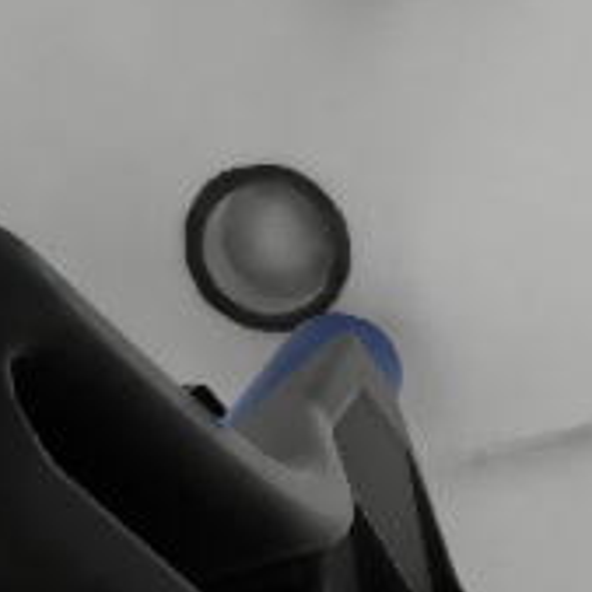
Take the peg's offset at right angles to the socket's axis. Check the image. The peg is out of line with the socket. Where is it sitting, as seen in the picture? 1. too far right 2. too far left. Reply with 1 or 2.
1
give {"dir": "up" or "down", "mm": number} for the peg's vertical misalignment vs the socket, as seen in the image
{"dir": "down", "mm": 14}
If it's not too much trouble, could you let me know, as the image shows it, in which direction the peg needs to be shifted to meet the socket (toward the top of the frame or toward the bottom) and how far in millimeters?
Toward the top of the frame, 14 mm
